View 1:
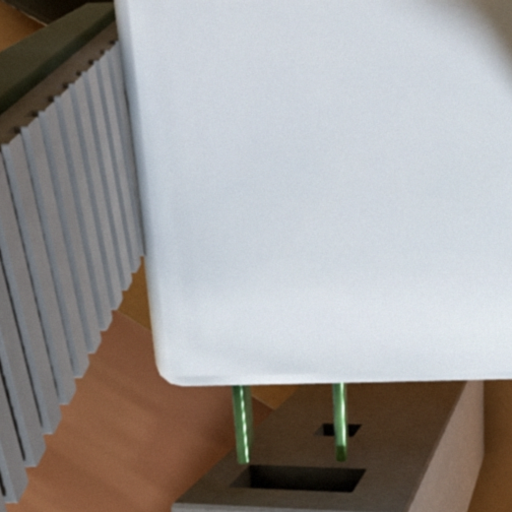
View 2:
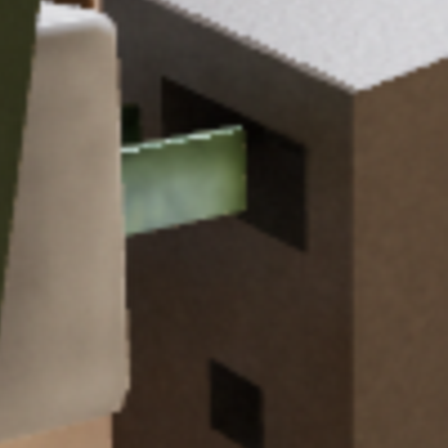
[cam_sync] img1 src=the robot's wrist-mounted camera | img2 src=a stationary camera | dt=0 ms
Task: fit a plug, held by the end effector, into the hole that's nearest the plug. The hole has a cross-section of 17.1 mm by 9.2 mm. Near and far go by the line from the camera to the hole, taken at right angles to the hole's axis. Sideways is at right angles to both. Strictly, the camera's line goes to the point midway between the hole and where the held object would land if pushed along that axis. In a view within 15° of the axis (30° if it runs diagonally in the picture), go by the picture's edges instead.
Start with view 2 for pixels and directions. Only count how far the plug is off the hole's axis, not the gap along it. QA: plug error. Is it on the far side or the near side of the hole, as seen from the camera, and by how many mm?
Near side, 0.9 mm
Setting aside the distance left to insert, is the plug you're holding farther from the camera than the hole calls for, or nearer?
Nearer
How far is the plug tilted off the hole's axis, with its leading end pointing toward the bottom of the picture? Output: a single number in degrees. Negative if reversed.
8.0
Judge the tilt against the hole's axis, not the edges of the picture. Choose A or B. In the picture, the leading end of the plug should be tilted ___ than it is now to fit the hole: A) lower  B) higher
B
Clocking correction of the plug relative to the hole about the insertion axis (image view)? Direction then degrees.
CW 11.5 deg
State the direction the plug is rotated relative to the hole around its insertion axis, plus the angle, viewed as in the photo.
counterclockwise, 11.5°
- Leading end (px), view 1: (294, 452)
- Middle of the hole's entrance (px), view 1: (298, 477)
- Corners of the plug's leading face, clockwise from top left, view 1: (244, 443), (348, 440), (347, 462), (237, 464)
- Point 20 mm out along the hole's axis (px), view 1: (291, 333)
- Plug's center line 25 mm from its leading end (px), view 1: (283, 271)
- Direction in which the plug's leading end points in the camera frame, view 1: [0.02, 0.93, 0.36]
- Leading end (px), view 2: (188, 155)
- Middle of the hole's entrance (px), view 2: (232, 163)
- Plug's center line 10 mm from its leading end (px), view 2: (85, 174)
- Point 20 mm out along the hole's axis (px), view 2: (31, 241)
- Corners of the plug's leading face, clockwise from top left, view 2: (130, 102), (246, 128), (249, 210), (133, 180)
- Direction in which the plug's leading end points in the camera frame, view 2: [0.83, -0.05, 0.56]
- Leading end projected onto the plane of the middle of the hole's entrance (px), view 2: (230, 139)
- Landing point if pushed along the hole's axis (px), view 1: (296, 483)
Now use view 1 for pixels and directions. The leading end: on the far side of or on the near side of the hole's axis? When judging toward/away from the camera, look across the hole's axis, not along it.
Near side
